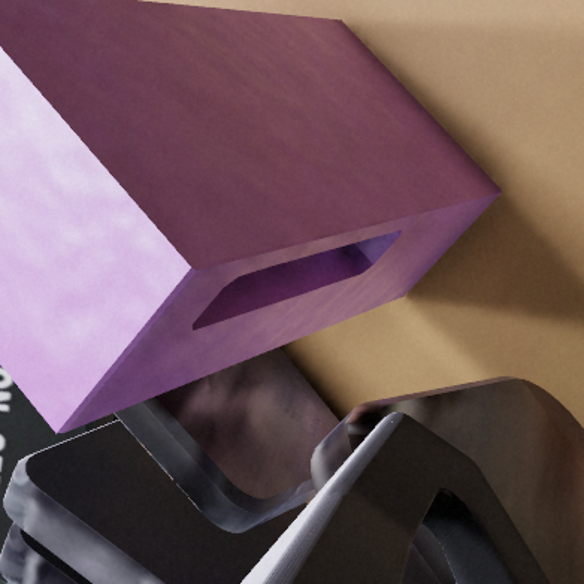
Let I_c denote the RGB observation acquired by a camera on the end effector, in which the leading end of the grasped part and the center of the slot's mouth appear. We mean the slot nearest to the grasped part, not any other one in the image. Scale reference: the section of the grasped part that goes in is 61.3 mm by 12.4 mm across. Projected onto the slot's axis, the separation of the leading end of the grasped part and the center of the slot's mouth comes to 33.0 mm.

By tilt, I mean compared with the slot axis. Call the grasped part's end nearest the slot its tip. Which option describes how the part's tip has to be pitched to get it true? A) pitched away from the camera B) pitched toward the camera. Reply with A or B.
B
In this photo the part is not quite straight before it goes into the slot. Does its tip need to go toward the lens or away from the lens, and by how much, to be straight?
Toward the lens, 8.8°
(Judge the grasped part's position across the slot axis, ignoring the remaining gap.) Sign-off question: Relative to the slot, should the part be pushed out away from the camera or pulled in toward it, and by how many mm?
Out away from the camera, 26 mm
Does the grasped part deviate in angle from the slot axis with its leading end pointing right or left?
right
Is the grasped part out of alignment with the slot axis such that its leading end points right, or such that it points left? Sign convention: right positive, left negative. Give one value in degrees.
4.5
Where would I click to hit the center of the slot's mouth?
(309, 274)
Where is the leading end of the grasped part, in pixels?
(423, 403)
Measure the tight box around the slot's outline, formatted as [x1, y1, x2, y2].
[184, 228, 406, 333]
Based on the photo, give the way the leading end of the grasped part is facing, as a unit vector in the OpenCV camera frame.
[-0.58, -0.74, 0.32]
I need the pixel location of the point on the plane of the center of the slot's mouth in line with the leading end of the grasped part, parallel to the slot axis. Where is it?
(281, 244)
